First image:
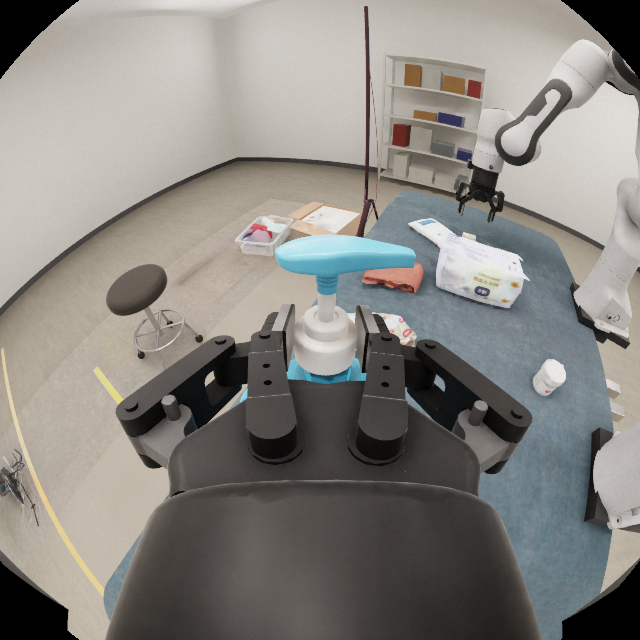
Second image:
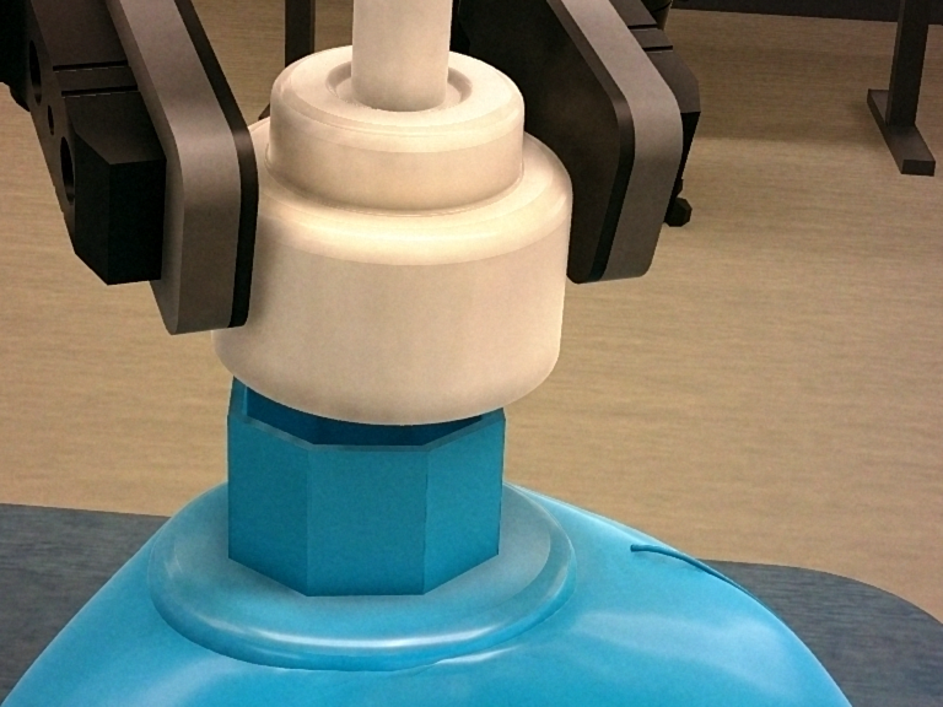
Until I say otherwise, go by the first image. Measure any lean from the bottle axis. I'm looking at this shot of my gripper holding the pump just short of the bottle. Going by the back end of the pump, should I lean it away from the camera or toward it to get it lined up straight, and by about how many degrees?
Toward the camera, 8°

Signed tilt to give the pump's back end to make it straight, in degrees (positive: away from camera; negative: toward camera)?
-8°

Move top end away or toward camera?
toward

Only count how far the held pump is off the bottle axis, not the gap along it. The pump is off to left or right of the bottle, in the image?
Left

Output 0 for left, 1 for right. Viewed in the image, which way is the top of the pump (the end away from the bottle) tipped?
1

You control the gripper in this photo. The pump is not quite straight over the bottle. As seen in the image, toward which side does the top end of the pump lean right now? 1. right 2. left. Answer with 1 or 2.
1

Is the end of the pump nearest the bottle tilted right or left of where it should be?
left
